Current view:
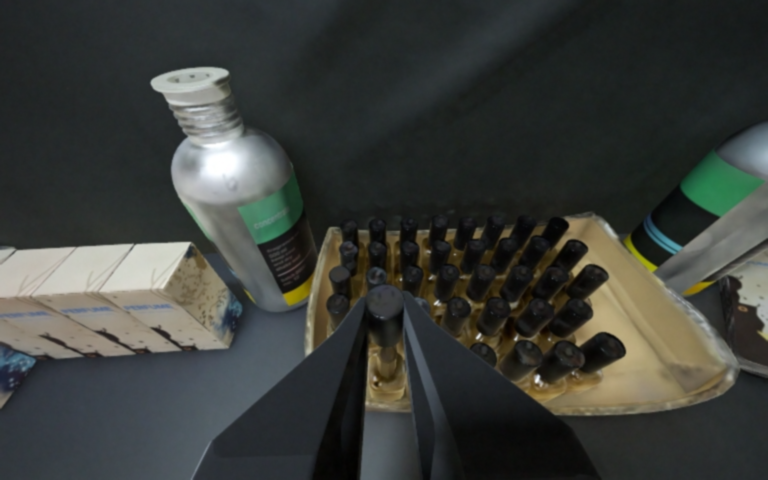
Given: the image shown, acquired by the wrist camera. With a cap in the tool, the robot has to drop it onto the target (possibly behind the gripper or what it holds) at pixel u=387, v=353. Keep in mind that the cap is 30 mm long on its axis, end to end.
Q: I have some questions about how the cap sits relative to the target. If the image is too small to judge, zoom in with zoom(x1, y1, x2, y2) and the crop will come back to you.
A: zoom(310, 270, 450, 410)
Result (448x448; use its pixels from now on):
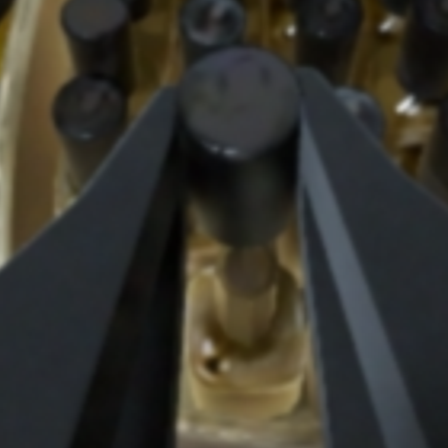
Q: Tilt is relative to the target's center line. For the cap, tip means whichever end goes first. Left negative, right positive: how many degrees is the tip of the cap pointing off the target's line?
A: 2°
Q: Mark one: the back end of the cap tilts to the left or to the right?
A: left
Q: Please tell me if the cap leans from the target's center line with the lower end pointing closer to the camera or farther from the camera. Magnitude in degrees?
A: Farther, 2°
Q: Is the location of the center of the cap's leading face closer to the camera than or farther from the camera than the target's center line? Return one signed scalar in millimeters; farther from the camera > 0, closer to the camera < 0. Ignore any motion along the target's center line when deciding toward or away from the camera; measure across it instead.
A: -4.4
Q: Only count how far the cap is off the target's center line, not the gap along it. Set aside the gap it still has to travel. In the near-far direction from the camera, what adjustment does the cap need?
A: Move it farther from the camera.
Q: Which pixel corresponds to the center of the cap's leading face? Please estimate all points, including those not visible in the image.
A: (244, 196)
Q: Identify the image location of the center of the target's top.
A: (246, 266)
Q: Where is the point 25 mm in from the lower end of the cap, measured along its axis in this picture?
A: (239, 114)
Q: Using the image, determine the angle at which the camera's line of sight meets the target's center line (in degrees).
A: 20°
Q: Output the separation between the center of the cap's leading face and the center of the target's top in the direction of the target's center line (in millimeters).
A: 39.3 mm
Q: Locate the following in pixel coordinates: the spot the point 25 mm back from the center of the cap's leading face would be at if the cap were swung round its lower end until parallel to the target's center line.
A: (246, 109)
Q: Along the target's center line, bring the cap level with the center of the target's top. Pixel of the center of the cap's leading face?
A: (243, 291)
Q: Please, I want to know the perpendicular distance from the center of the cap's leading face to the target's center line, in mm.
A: 4.4 mm
